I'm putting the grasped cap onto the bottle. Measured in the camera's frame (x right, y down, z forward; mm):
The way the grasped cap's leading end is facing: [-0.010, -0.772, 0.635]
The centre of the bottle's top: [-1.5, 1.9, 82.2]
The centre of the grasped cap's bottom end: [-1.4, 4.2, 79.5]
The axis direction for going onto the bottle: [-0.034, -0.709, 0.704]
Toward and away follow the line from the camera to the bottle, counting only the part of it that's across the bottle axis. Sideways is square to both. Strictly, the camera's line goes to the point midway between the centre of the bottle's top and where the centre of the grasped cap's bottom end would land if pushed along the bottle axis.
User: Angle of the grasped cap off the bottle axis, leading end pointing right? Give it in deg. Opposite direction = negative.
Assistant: 1.4
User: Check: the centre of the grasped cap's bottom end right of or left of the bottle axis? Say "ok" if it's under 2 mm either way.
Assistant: ok
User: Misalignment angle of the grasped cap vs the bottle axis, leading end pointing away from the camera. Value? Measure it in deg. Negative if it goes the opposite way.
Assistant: -5.4
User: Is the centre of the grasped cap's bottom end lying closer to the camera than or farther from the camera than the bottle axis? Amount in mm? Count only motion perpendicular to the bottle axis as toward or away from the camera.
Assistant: closer, 0.2 mm
